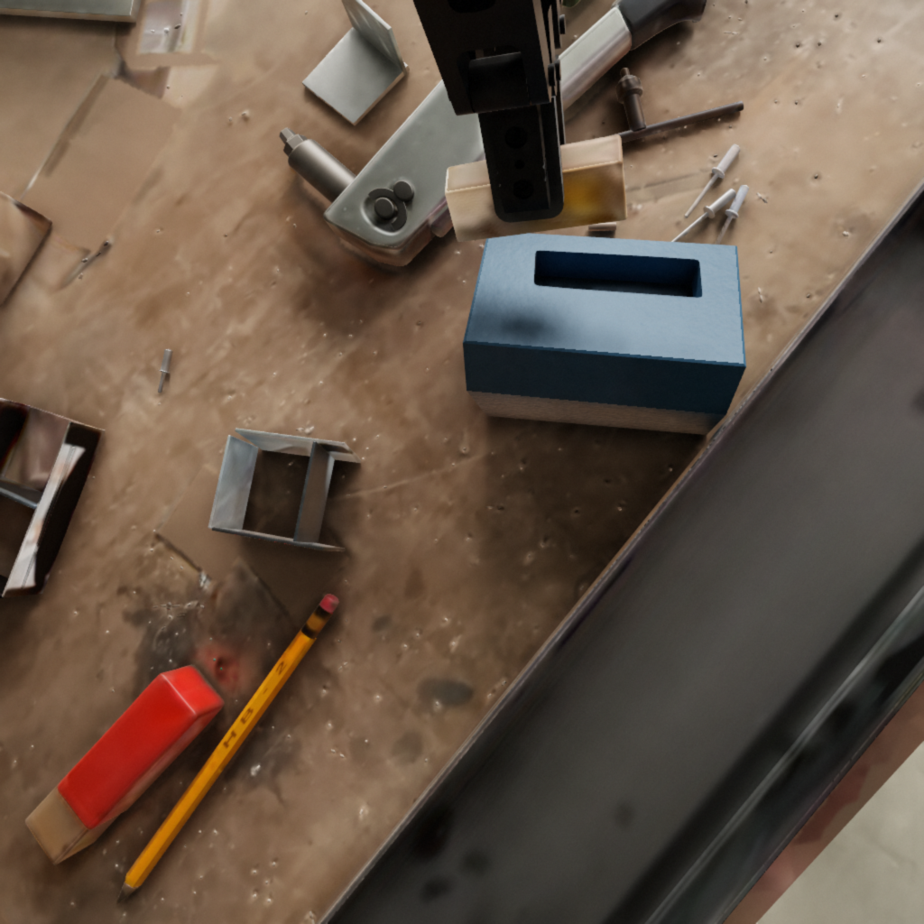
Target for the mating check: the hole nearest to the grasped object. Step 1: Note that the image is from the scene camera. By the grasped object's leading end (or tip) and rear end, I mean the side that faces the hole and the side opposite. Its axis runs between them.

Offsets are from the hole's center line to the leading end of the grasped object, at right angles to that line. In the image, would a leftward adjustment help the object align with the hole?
No

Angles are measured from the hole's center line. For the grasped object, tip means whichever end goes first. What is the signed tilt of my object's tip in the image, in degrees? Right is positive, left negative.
11°

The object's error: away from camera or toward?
Toward the camera.

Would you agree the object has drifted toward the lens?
Yes

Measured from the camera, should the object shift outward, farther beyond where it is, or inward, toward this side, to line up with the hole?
Outward

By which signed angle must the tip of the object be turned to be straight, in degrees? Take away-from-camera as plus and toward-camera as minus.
+5°

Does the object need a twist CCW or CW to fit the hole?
It needs a 2° twist CW.

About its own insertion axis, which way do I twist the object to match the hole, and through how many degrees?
Clockwise, through 2 degrees.
